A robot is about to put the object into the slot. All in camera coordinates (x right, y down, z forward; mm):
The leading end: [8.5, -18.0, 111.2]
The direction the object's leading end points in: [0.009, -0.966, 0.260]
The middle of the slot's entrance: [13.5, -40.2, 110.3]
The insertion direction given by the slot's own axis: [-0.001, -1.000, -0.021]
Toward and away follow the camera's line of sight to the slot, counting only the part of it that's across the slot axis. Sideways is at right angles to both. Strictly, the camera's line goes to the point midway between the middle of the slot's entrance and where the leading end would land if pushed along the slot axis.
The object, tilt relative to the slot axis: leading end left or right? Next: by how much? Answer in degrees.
1° left
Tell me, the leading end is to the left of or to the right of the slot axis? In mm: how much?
5.1 mm left
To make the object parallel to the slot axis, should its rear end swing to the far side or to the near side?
far side
